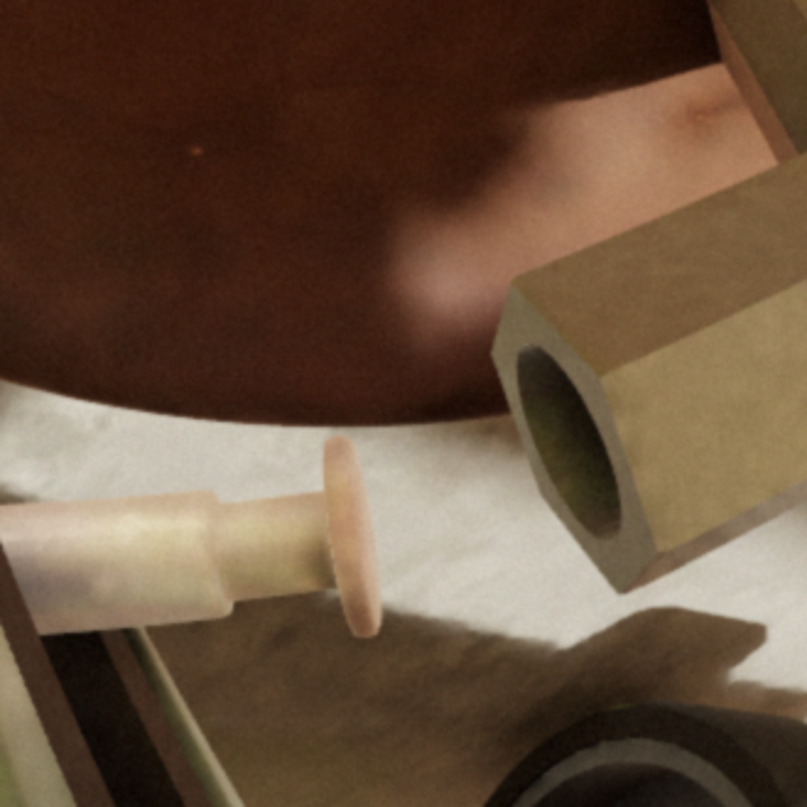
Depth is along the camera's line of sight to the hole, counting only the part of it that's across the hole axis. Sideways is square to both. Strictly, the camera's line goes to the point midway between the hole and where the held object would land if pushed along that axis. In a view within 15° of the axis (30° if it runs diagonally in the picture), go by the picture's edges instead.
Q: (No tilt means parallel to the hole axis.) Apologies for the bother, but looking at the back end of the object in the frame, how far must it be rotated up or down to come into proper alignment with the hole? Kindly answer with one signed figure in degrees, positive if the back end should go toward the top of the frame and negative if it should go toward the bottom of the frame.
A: -13°

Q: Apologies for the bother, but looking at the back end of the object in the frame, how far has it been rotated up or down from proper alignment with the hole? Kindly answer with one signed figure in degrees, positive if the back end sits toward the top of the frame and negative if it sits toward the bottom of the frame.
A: +13°

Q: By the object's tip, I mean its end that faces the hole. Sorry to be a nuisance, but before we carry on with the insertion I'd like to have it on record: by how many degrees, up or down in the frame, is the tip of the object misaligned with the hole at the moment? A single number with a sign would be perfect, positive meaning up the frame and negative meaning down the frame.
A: -13°

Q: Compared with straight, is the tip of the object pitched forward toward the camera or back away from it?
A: The tip is pitched forward toward the camera.

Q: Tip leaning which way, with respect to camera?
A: Toward the camera.

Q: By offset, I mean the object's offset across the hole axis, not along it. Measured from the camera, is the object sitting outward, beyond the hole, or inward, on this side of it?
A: Inward

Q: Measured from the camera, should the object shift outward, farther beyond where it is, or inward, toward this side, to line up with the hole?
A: Outward
